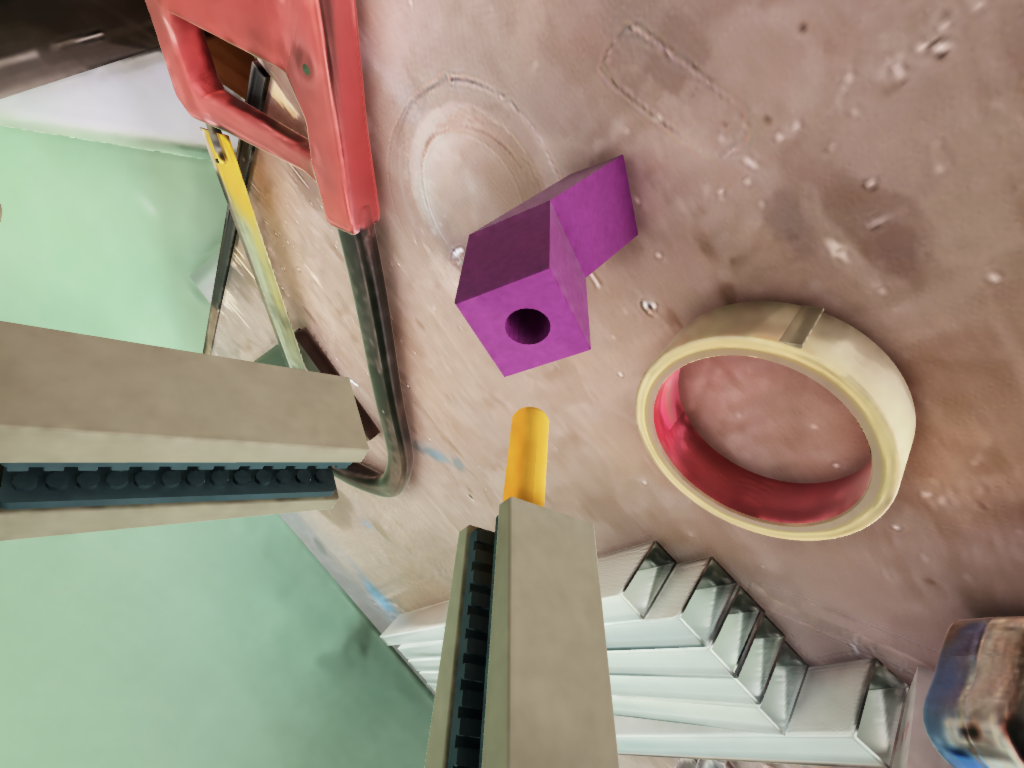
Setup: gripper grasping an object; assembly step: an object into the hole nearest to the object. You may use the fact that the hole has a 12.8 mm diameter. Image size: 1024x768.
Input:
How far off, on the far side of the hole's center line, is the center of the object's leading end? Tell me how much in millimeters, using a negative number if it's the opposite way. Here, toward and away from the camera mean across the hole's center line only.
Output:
3.0
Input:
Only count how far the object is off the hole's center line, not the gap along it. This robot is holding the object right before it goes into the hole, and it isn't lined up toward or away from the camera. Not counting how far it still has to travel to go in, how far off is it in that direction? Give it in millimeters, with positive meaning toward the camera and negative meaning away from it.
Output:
-3.0 mm
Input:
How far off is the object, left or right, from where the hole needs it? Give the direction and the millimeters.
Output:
2.0 mm right
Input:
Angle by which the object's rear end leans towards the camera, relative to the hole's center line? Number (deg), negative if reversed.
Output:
-5
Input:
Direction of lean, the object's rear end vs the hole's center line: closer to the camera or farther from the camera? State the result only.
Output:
Farther
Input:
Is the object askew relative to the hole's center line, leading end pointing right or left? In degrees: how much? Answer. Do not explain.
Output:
Right, 2°
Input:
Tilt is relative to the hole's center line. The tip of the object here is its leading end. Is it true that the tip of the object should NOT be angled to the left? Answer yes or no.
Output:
no
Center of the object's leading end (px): x=531, y=412
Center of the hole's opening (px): x=527, y=326
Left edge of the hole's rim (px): x=504, y=325
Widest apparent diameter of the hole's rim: 46 px
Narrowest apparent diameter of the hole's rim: 36 px
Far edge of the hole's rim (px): x=526, y=344
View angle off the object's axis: 52°
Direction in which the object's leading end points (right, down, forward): [0.09, -0.76, 0.65]
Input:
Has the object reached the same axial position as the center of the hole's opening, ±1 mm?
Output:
No
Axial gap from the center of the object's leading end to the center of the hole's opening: 29.7 mm
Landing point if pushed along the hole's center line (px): x=534, y=335
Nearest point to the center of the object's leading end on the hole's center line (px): x=523, y=403
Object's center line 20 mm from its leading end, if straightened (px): x=528, y=479
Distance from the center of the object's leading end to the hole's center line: 3.6 mm
